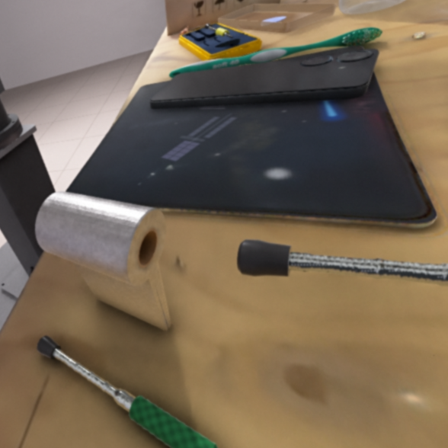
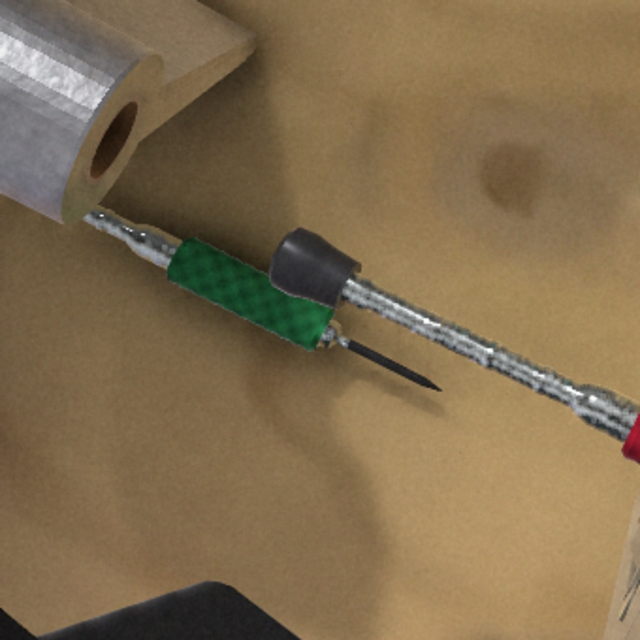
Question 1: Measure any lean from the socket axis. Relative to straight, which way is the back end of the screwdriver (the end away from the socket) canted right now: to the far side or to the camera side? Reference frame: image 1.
Camera side
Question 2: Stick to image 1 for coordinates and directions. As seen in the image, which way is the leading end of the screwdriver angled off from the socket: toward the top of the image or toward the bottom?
bottom
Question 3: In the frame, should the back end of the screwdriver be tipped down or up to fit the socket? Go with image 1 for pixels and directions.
down
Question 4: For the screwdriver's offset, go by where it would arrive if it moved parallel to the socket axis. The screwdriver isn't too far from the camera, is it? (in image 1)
No, it isn't.
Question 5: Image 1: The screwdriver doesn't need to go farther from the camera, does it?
Yes, it does.
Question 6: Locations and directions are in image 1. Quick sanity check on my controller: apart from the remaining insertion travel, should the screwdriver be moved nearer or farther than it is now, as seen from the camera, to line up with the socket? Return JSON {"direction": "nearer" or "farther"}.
{"direction": "farther"}
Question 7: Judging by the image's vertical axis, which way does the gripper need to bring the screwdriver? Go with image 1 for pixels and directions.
Down
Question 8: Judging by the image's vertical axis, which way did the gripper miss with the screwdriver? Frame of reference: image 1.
Up
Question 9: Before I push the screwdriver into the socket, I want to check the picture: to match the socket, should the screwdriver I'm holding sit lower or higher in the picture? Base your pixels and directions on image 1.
lower
